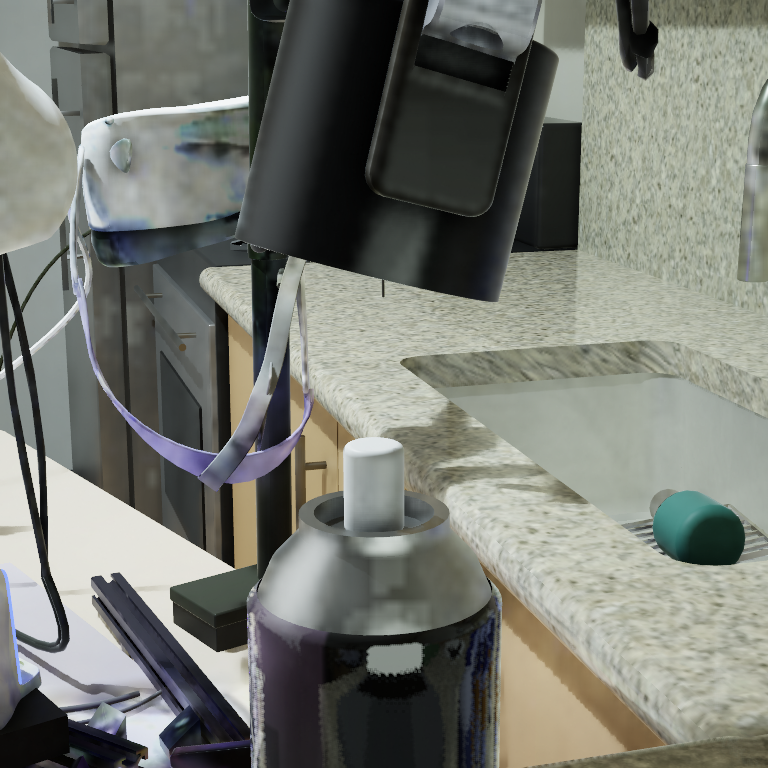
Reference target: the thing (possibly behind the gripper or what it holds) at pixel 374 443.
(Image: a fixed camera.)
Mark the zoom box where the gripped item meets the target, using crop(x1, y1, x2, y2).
crop(190, 190, 540, 540)
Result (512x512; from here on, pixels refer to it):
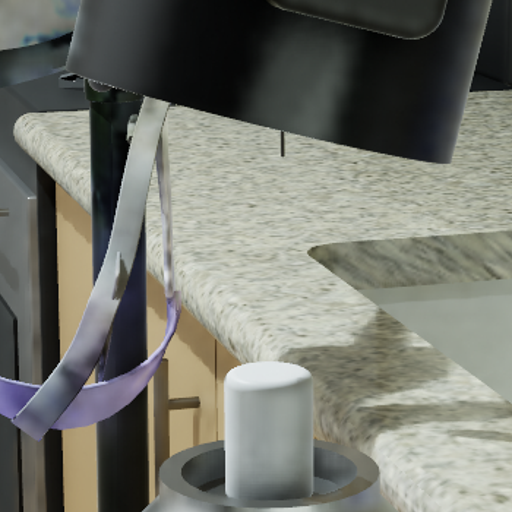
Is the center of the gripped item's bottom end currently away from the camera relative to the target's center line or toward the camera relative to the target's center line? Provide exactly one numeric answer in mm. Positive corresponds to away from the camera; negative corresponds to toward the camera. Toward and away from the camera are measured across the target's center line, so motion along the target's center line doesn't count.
-0.8
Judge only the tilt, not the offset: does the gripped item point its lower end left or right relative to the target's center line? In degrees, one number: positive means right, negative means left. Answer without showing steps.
-14
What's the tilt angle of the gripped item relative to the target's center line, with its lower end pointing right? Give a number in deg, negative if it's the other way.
-14
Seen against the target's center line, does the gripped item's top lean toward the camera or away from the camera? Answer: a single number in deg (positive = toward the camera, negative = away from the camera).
-7
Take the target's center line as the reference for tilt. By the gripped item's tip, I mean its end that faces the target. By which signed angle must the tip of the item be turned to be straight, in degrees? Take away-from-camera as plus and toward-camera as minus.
+7°
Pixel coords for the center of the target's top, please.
(269, 371)
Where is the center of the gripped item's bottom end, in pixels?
(258, 117)
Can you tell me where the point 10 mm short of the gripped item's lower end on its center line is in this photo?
(276, 41)
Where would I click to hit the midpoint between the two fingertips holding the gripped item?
(296, 34)
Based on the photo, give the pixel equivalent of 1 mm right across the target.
7.5
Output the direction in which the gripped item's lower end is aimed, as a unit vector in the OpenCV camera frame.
[-0.24, 0.96, 0.12]
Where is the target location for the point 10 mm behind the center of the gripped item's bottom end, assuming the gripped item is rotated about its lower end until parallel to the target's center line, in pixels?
(257, 40)
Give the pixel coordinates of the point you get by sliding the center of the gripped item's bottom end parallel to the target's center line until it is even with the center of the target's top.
(258, 373)
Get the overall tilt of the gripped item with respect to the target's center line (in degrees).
16 degrees
